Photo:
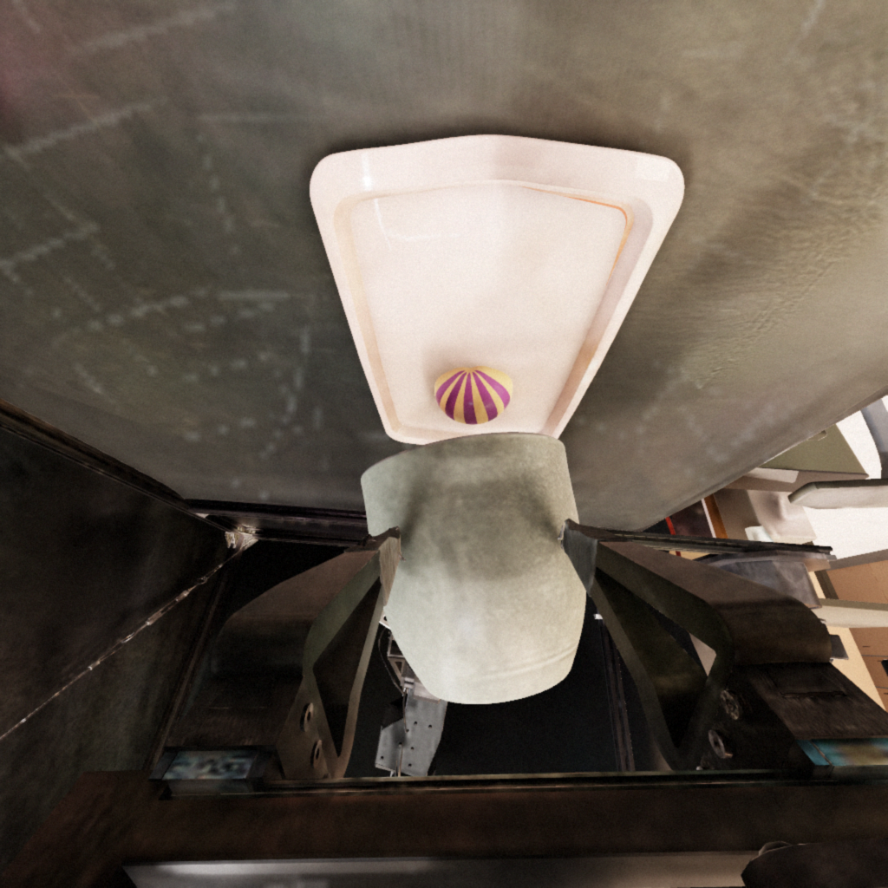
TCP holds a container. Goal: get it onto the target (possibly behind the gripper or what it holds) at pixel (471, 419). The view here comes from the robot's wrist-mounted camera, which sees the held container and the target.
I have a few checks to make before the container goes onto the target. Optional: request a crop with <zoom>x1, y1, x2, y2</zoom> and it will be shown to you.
<zoom>270, 300, 590, 620</zoom>
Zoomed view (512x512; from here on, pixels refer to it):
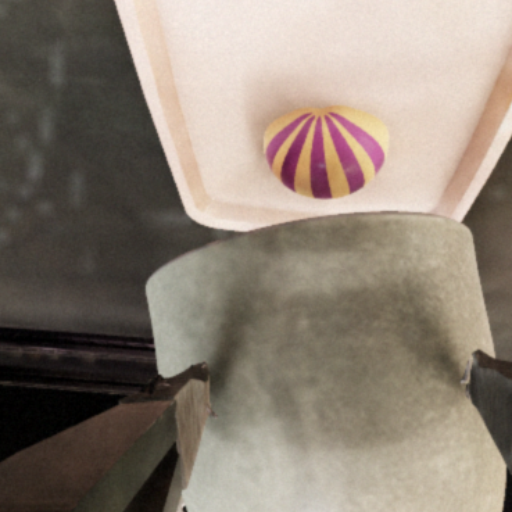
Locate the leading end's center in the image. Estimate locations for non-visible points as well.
[309, 268]
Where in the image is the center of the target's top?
[323, 190]
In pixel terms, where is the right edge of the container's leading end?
[465, 244]
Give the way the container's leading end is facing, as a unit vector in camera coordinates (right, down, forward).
[-0.14, -0.94, 0.32]
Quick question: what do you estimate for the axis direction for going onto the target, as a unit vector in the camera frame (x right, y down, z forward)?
[0.09, -0.86, 0.50]
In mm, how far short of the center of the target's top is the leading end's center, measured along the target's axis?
38.7 mm
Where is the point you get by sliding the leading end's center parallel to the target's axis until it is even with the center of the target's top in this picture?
[314, 187]
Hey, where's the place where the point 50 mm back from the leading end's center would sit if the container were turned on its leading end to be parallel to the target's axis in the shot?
[301, 398]
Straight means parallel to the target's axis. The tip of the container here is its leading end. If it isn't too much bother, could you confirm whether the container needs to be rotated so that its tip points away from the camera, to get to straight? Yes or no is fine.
Yes
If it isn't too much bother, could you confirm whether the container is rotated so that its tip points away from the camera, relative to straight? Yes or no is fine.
No
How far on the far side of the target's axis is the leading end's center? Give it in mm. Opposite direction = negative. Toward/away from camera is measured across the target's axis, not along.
-2.3
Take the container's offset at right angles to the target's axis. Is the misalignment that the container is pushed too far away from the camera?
No
